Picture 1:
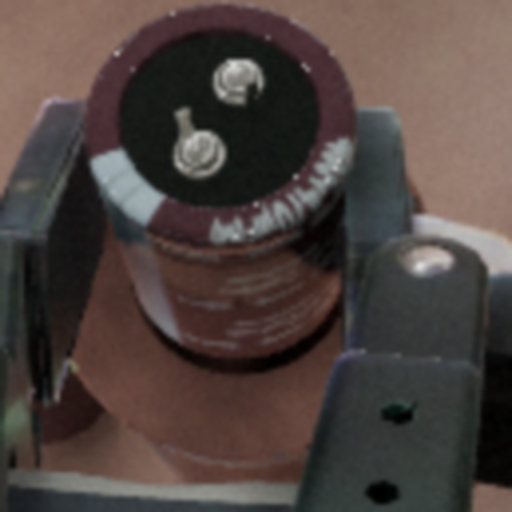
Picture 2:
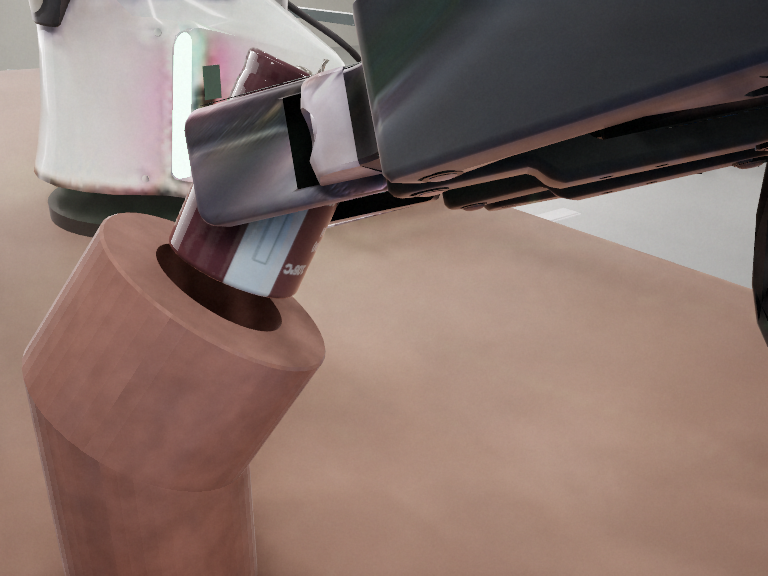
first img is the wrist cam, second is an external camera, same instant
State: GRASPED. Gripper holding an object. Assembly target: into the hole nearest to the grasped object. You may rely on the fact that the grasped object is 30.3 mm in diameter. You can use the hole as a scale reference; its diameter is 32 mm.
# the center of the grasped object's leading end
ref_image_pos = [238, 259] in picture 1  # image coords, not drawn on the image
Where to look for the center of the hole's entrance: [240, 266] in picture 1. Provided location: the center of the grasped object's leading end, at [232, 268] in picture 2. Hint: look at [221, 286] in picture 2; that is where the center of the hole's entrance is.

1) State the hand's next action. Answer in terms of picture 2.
Swing the object's rear end 9.0° right and 2.9° towards the camera, pivoting on its leading end. Then slide it straight in.
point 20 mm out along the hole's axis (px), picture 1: [234, 238]
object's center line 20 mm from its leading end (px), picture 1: [231, 204]
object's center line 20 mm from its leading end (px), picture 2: [269, 186]
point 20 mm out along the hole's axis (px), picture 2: [269, 214]
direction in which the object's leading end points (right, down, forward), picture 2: [-0.44, 0.88, 0.20]
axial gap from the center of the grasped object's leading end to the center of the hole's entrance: 5.1 mm
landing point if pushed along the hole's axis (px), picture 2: [220, 286]
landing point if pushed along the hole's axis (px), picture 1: [240, 266]
